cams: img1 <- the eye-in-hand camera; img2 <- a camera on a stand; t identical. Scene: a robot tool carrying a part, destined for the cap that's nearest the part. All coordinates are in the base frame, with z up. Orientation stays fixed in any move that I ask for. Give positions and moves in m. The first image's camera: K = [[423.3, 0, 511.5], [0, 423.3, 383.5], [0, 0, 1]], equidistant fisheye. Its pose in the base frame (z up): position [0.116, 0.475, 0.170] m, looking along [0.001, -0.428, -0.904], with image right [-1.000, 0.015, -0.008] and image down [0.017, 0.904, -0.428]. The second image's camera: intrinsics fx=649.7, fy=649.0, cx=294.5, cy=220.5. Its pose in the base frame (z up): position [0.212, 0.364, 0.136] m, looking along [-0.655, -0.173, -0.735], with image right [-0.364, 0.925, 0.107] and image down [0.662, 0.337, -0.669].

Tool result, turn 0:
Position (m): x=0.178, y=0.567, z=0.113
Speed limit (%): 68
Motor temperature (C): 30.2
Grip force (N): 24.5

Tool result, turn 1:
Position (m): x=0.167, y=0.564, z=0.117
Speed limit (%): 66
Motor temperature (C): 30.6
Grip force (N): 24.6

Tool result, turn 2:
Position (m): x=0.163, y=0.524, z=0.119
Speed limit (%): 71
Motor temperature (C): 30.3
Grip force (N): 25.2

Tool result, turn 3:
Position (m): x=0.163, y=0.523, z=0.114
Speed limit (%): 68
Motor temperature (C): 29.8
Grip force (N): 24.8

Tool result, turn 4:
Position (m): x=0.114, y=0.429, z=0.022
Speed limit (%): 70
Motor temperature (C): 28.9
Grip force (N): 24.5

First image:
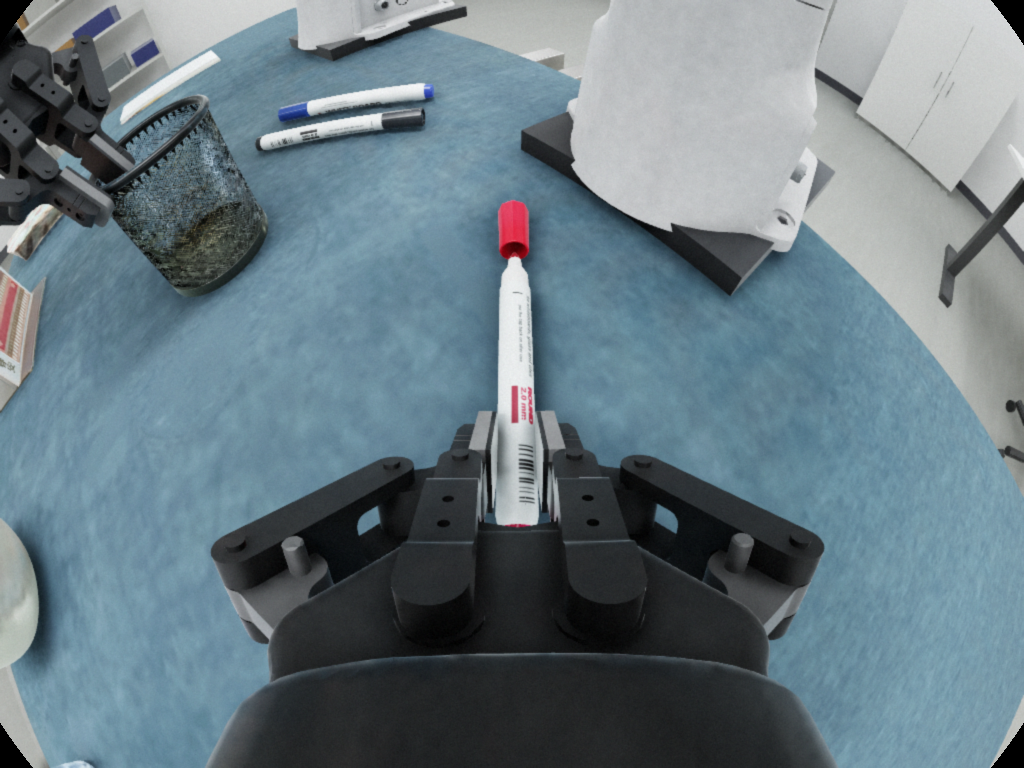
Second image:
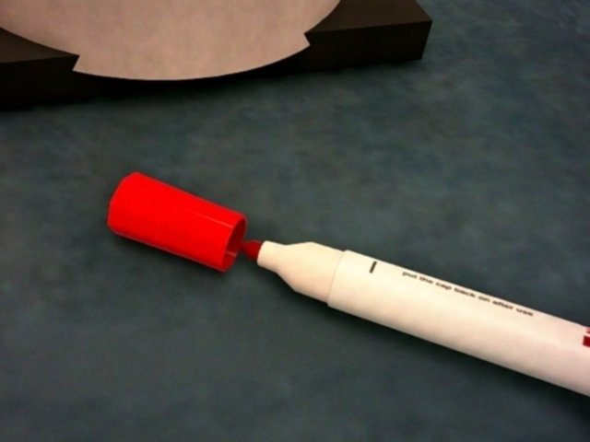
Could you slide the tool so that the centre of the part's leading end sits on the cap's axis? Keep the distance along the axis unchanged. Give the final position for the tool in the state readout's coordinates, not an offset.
x=0.114, y=0.429, z=0.022
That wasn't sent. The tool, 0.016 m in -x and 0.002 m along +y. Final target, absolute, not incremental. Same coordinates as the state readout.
x=0.098, y=0.431, z=0.022
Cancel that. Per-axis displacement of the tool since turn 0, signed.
x=-0.064, y=-0.138, z=-0.091
